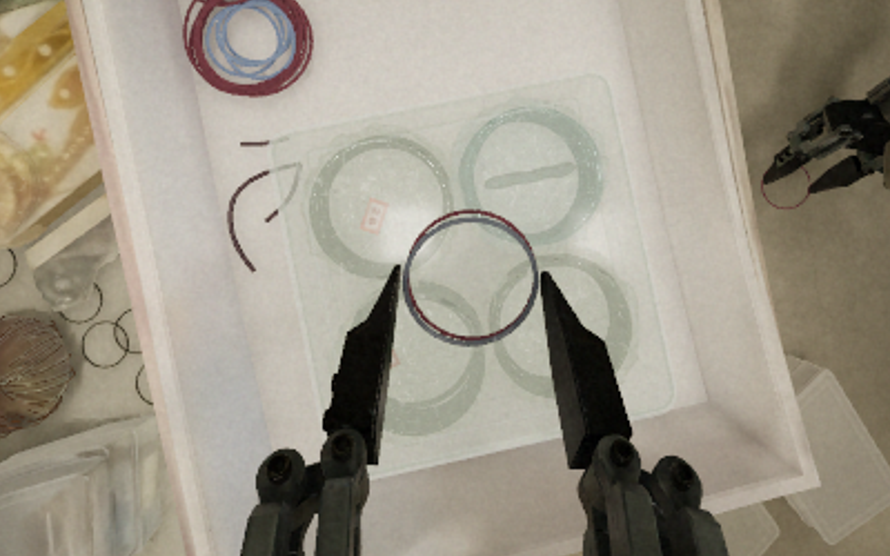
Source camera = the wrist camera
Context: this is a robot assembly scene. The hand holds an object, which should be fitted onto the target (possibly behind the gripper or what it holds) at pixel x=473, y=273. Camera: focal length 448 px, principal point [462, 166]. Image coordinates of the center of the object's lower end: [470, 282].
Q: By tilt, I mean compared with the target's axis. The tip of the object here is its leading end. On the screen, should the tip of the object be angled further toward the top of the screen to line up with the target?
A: No
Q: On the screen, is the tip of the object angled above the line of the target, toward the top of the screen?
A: Yes
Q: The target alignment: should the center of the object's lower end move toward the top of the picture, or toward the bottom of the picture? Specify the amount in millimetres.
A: Down, 0.5 mm
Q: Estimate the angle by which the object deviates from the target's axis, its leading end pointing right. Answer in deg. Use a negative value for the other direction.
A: -1
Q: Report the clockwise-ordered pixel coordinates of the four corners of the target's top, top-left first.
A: [261, 134], [608, 65], [683, 411], [330, 490]
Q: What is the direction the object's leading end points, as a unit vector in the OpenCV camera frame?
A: [-0.05, -0.15, 0.99]
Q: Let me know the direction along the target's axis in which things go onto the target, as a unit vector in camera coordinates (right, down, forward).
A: [-0.02, 0.03, 1.00]
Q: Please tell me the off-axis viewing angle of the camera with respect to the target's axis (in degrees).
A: 12°
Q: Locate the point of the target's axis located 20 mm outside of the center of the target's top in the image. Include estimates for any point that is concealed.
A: [475, 284]
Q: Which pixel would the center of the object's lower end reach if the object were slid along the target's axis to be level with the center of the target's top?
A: [469, 271]
